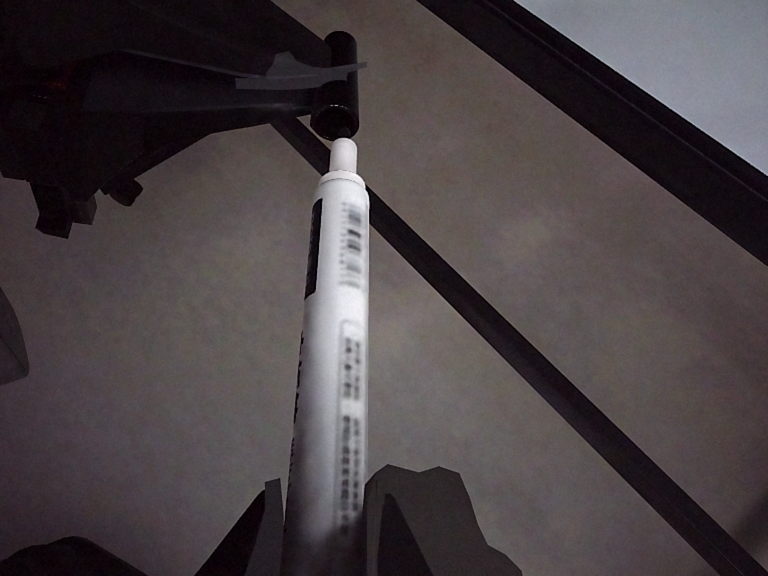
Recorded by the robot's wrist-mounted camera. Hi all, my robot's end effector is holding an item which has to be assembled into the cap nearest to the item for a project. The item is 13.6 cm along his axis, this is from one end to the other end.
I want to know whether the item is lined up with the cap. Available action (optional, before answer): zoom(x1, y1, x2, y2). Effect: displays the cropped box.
zoom(270, 80, 410, 220)
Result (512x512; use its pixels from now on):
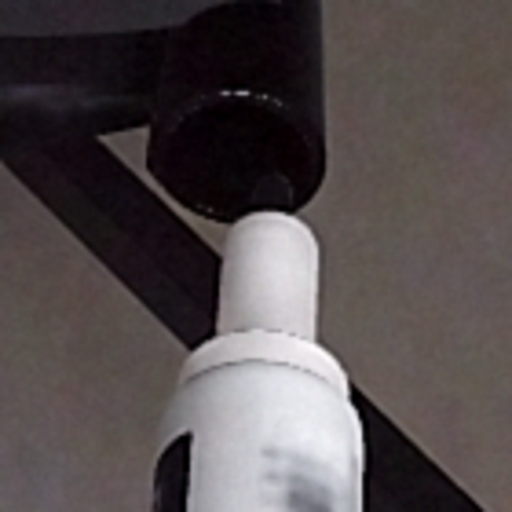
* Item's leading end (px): (273, 178)
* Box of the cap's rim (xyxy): [165, 104, 310, 215]
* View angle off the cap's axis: 43°
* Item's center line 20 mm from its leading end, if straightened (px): (264, 366)
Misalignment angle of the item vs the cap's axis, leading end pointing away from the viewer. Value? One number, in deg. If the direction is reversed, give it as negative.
1
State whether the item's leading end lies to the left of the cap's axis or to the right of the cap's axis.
Right
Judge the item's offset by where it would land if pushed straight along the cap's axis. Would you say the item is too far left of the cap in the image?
No
